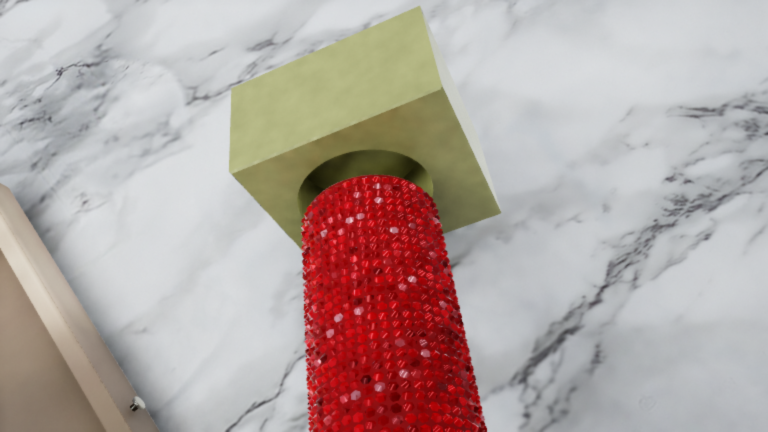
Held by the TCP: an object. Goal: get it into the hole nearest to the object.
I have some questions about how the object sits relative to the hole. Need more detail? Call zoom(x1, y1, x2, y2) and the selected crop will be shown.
zoom(130, 22, 540, 432)
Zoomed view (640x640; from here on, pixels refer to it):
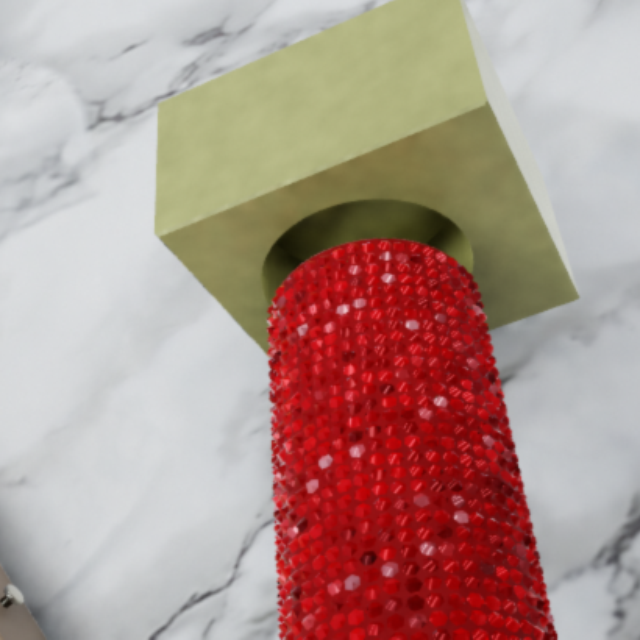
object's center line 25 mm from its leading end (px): (388, 417)
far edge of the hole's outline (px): (377, 339)
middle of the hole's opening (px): (368, 275)
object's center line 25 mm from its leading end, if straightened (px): (389, 417)
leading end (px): (373, 305)
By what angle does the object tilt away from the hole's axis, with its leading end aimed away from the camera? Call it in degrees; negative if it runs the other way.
0.7
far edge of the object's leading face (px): (382, 366)
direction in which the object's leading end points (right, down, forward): [-0.11, -0.76, 0.64]
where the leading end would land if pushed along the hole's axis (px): (368, 267)
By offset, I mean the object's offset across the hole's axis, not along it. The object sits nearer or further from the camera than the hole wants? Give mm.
Nearer, 2.2 mm.
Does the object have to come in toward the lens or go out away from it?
out
